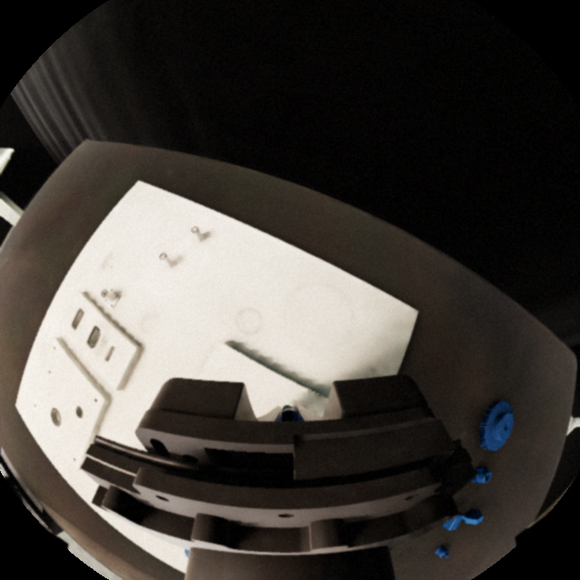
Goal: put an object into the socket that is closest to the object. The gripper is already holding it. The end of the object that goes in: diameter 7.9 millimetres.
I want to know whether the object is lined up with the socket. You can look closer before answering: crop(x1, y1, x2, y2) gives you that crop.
crop(240, 370, 340, 470)
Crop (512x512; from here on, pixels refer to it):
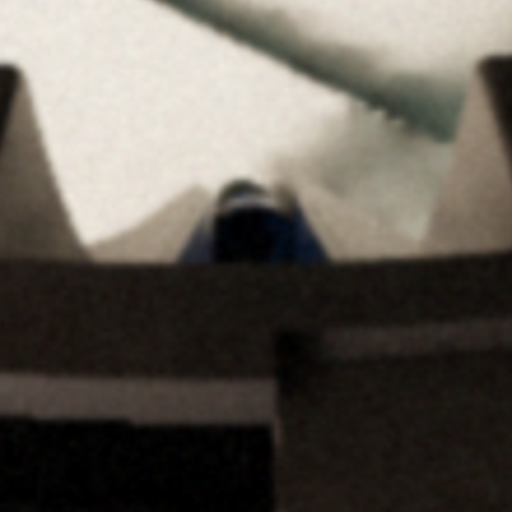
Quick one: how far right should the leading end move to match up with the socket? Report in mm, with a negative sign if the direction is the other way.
-1
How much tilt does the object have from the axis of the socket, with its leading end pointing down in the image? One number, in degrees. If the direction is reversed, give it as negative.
1
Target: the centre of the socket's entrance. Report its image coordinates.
[243, 207]
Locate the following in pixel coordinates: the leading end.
[247, 216]
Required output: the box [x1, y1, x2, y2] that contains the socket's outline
[214, 179, 273, 235]
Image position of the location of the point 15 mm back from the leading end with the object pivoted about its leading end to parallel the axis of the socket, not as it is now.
[251, 234]
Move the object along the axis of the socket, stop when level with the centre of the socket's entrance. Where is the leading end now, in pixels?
[247, 216]
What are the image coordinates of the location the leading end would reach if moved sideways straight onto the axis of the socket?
[243, 207]
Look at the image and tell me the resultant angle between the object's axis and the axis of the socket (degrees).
1
